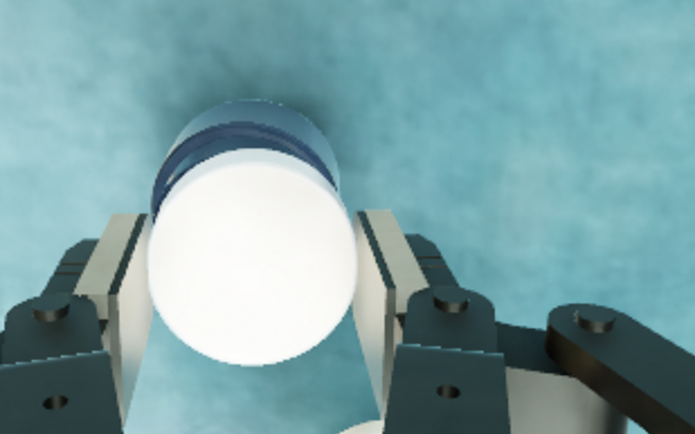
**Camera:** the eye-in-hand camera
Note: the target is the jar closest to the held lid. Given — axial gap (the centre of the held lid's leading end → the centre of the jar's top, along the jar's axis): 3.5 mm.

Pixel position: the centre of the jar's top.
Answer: (239, 236)
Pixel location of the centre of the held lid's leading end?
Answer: (253, 245)
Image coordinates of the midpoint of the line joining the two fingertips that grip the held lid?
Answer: (253, 270)
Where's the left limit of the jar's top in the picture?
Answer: (152, 216)
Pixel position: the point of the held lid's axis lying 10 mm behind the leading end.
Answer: (253, 262)
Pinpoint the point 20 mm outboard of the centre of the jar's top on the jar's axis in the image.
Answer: (227, 284)
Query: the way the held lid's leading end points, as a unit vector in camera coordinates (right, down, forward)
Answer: [-0.05, -0.18, 0.98]
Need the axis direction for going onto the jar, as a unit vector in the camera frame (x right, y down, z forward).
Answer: [0.05, -0.31, 0.95]
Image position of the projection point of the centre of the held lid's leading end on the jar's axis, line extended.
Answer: (237, 243)
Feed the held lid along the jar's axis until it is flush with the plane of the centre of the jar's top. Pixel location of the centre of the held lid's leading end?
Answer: (254, 238)
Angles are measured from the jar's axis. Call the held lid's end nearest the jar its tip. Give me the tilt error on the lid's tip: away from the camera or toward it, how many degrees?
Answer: Away from the camera, 9°
